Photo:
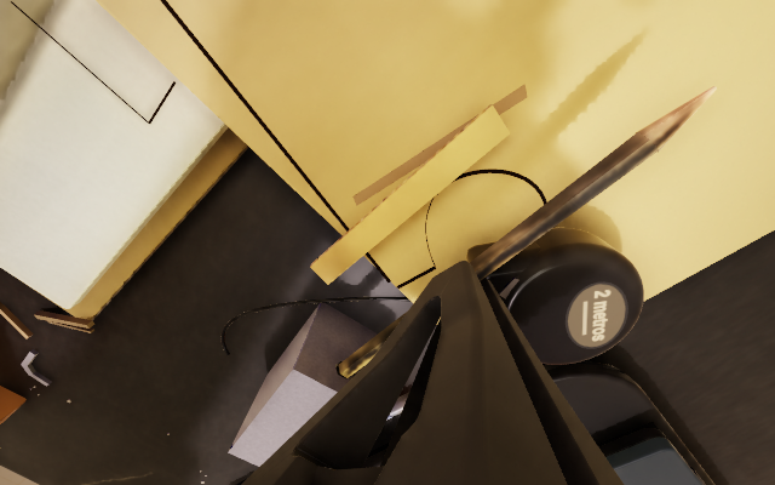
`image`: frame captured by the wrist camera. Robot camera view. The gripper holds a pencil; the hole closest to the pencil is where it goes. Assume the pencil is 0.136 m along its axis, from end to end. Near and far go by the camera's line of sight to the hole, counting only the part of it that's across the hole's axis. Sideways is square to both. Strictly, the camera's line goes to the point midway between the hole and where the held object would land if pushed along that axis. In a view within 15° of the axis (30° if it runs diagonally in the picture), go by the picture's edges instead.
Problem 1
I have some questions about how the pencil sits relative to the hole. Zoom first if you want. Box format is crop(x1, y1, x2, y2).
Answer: crop(310, 280, 440, 410)
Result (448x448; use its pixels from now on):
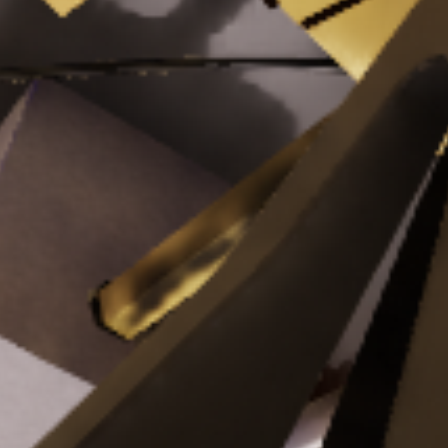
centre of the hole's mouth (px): (116, 310)
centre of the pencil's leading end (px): (122, 308)
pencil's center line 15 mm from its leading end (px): (203, 248)
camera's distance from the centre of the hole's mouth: 14.1 cm
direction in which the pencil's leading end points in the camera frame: [-0.65, 0.62, 0.44]
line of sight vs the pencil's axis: 45°
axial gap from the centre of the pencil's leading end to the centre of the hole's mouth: 1.6 mm
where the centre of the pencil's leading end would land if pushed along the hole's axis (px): (115, 317)
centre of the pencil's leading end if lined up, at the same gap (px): (123, 301)
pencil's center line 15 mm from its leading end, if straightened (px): (192, 229)
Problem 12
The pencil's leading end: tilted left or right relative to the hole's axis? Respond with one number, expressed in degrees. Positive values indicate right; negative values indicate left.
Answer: -8
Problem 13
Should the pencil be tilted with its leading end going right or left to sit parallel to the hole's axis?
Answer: right
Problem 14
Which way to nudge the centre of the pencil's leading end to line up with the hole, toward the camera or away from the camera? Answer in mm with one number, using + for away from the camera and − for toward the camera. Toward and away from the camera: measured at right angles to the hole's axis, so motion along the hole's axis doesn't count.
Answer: +1.0
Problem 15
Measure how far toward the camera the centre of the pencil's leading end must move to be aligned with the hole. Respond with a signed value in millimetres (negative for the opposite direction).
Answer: -1.0
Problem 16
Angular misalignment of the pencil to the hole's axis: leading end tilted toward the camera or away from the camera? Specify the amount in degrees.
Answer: 3° away
